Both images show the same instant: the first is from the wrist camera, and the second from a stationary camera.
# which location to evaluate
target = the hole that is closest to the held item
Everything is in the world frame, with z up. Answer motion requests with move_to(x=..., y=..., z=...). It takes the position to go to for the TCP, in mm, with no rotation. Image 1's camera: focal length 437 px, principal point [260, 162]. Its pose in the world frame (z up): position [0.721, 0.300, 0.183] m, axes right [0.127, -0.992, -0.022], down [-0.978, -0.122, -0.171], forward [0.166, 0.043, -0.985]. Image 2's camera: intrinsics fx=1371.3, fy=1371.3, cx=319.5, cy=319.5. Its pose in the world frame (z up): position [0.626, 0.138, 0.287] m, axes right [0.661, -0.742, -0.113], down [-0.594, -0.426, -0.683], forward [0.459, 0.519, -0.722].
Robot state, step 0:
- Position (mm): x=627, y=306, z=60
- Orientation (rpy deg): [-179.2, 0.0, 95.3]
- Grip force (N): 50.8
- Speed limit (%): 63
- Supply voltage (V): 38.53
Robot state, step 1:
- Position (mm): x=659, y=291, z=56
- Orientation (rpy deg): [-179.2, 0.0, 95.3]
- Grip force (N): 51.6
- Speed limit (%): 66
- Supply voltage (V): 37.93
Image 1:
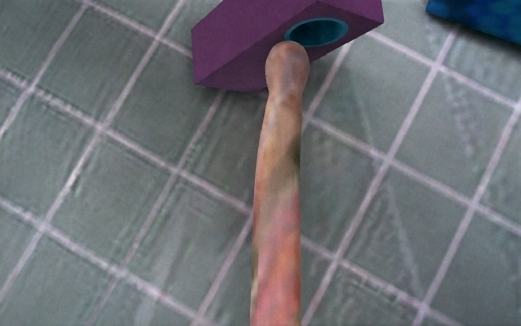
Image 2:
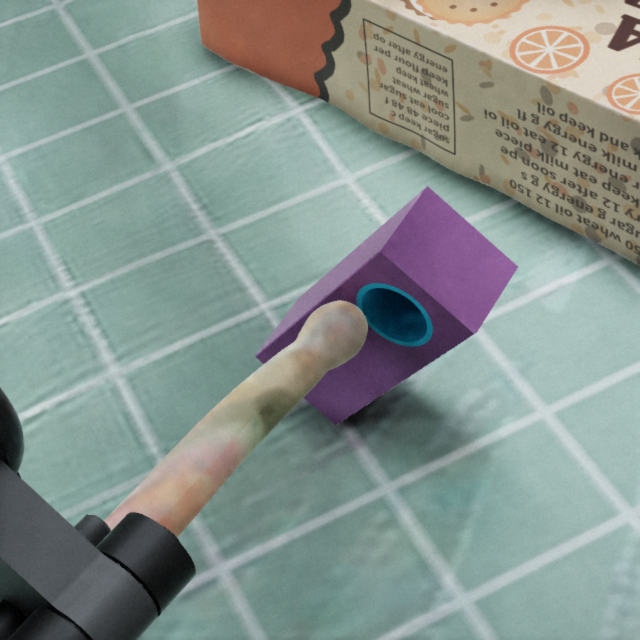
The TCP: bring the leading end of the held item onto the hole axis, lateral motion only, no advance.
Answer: move_to(x=661, y=282, z=56)
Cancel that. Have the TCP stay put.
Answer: move_to(x=659, y=291, z=56)
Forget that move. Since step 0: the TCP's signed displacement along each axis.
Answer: x=32, y=-15, z=-4
